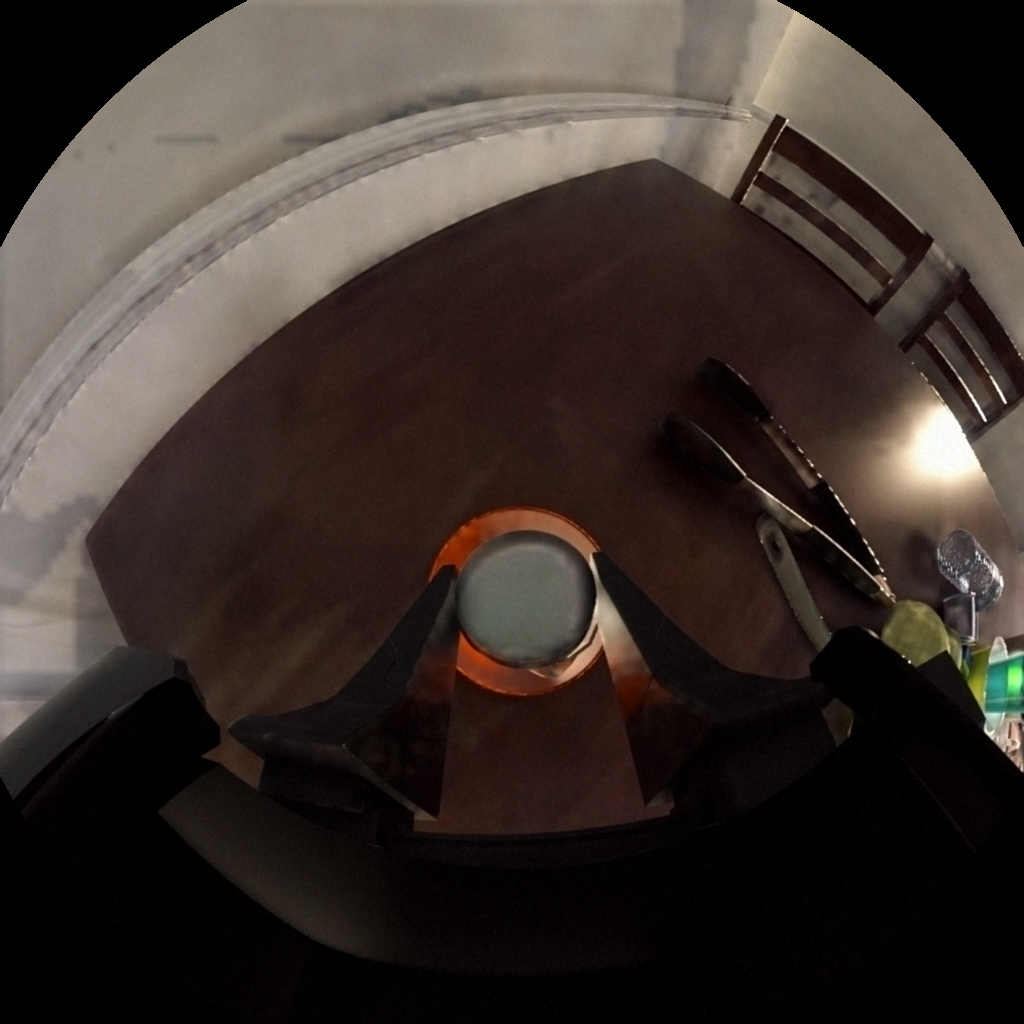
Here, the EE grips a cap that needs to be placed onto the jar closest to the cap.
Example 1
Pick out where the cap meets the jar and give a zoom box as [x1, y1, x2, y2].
[340, 490, 640, 790]
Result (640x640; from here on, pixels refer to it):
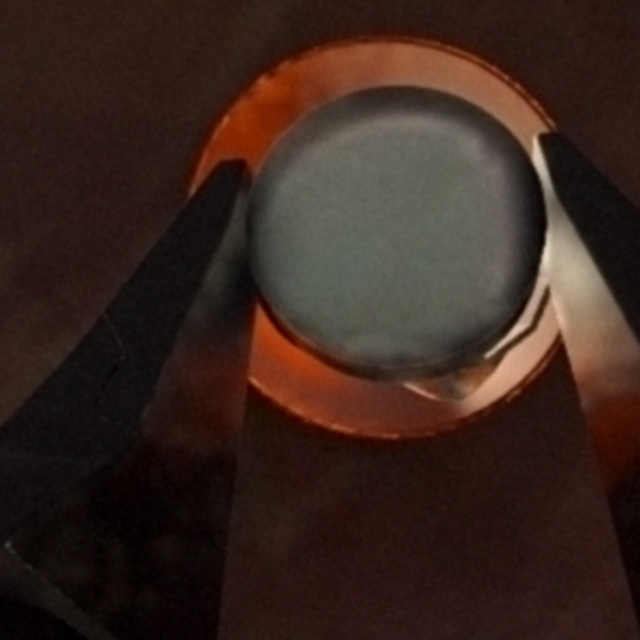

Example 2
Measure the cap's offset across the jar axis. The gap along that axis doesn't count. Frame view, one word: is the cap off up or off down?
up

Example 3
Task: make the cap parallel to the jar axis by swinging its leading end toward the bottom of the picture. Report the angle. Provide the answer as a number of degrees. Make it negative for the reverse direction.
-17

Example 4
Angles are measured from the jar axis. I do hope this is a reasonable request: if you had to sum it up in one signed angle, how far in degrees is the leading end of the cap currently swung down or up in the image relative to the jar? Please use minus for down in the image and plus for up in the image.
-17°

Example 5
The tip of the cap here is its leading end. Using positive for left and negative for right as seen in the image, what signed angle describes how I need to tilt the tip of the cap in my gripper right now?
10°

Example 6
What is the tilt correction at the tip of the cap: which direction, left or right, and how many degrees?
Left, 10°
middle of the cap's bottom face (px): [398, 246]
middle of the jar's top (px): [450, 261]
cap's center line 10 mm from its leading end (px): [395, 220]
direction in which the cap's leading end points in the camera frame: [0.08, 0.57, 0.82]

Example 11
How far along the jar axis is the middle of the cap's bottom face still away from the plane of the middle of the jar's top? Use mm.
Hard to tell from nearly end-on: probably 5 to 19 mm. A side view would settle it.
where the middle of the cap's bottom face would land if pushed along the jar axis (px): [391, 250]
